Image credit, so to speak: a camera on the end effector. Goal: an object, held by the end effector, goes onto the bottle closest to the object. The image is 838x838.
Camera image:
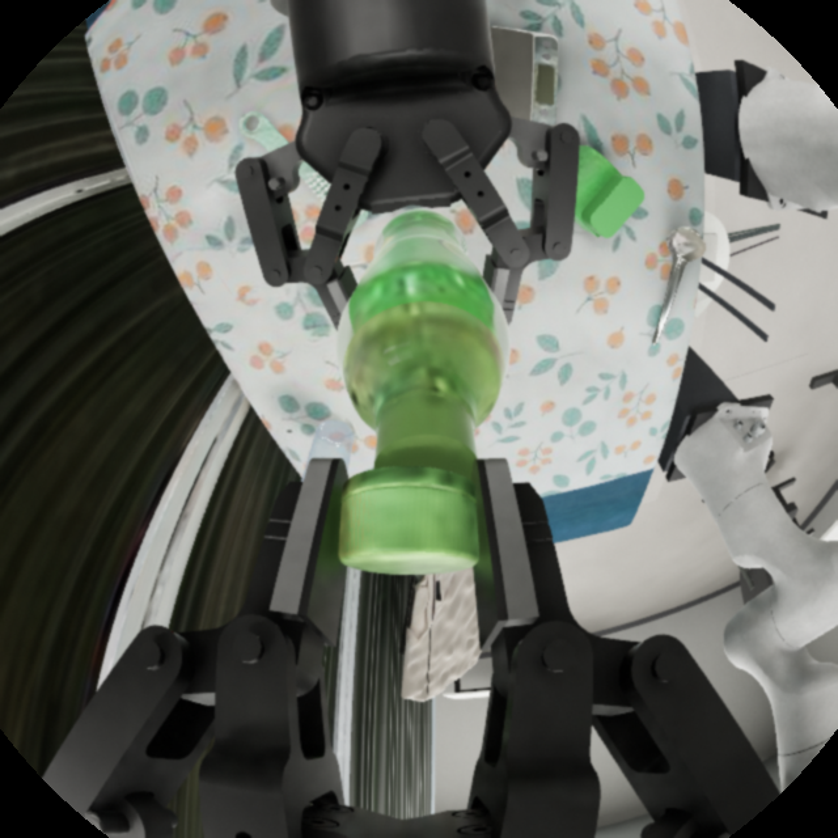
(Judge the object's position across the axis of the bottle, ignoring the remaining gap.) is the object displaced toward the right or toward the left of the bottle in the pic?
toward the left

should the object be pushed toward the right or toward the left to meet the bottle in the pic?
toward the right

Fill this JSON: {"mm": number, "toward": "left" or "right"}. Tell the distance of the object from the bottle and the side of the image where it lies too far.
{"mm": 4, "toward": "left"}

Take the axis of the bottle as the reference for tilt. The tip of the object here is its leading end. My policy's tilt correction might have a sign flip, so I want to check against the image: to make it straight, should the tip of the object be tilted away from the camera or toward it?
The tip should be tilted away from the camera.

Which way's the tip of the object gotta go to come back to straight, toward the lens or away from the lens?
Away
